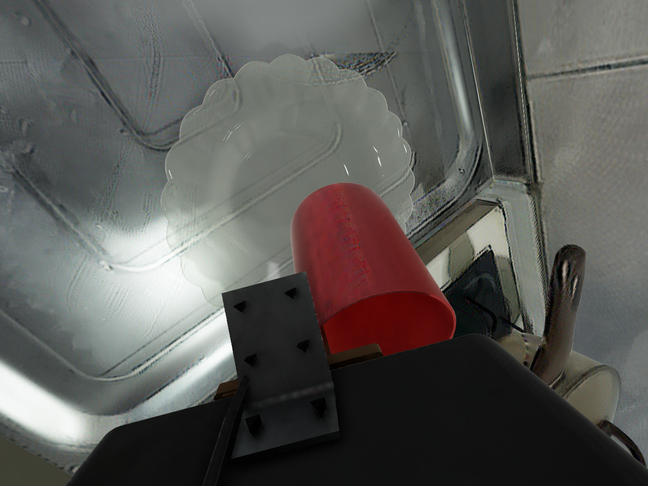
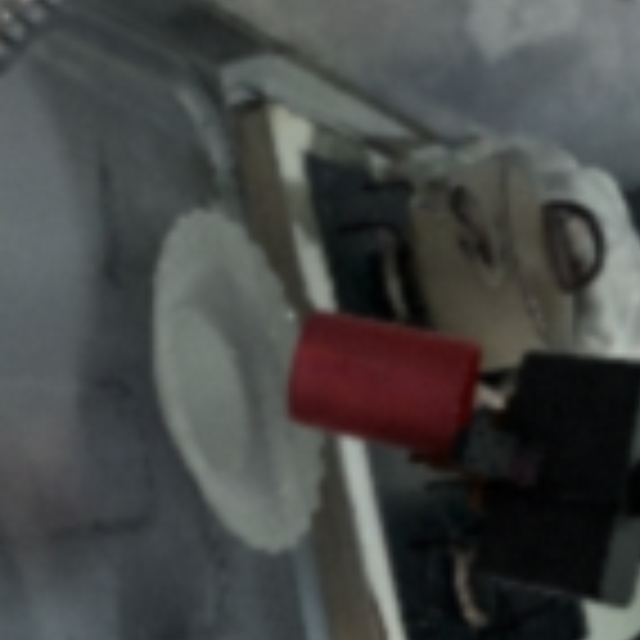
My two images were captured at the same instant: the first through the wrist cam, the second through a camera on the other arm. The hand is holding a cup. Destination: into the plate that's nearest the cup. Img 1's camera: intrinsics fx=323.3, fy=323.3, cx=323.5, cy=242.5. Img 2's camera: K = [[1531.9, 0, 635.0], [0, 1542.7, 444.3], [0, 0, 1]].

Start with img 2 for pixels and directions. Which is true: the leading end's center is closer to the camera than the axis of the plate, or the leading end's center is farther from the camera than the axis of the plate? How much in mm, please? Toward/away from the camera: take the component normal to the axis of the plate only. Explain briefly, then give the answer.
Img 2: leading end at (304, 366), plate at (247, 381)
Img 1: leading end at (339, 225), plate at (310, 206)
Let g be the gap along the axis, d the offset away from img 2's camera, and s the offset downward in img 2
s ≈ -1.2 mm
In img 2 it looks 36.3 mm out along the axis: 0.91 g + 0.4 d = 36.3
In img 1 it looks 25.6 mm out along the axis: 0.46 g + 0.77 d - 0.44 s = 25.6
Solving: g = 34.7 mm, d = 11.8 mm
So: farther, 11.8 mm
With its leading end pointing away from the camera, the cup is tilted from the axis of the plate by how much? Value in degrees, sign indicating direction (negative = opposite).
-8
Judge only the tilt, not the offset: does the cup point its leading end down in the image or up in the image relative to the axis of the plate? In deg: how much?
up, 24°
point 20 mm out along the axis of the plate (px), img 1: (321, 210)
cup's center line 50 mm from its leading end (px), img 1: (355, 269)
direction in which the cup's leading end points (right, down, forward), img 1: [-0.17, -0.60, 0.78]
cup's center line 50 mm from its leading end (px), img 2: (381, 382)
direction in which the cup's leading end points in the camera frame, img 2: [-0.98, -0.20, 0.01]
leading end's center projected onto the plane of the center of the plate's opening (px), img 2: (254, 377)
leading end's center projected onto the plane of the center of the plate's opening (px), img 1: (319, 216)
